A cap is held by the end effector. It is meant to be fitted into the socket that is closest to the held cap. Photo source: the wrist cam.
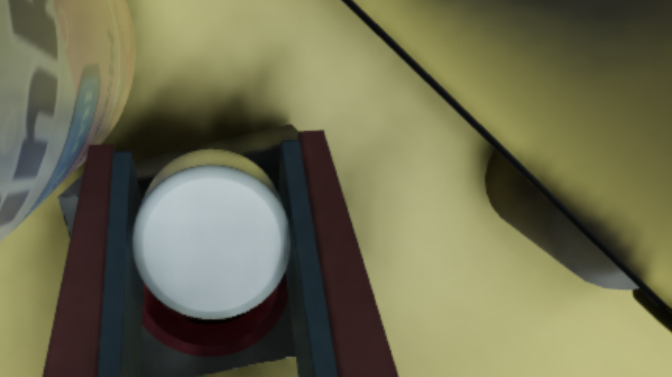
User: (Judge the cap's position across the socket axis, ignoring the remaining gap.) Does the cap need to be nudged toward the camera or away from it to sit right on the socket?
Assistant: Away from it

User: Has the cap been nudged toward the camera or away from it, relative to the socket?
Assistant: Toward it

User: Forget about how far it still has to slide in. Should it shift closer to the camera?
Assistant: No

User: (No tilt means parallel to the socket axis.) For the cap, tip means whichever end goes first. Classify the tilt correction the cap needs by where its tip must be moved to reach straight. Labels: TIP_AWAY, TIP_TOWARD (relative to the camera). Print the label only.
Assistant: TIP_TOWARD
